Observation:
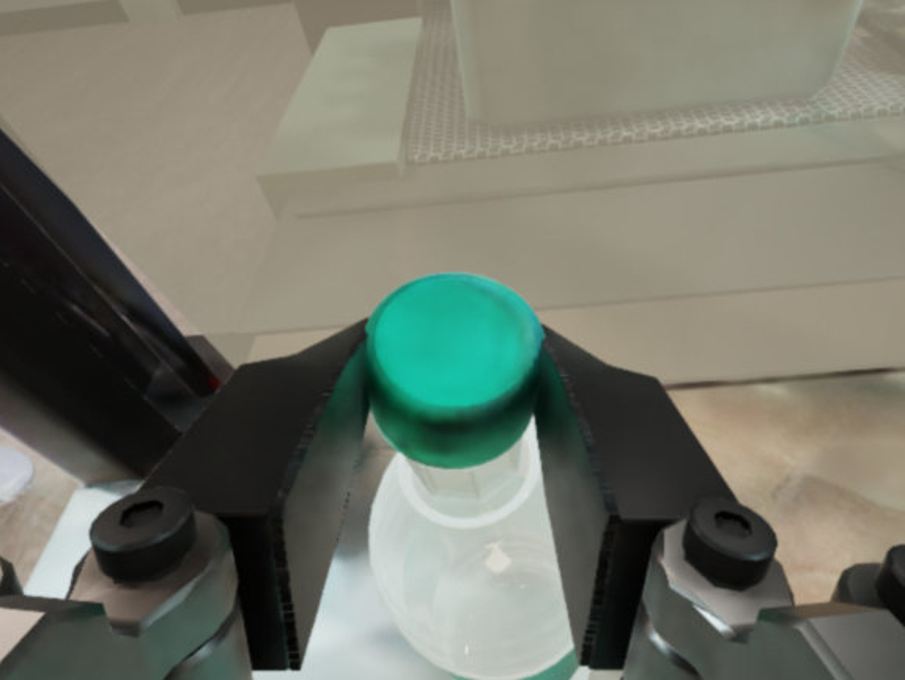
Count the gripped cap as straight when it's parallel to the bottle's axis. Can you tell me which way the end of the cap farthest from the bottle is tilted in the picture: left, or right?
Right

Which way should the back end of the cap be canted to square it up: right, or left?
It should be canted left.

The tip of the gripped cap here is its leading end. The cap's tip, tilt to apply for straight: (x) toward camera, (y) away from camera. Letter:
x

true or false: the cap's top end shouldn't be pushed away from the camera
false

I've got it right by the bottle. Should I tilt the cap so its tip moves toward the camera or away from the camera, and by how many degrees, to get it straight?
Tip toward the camera, 7.4°
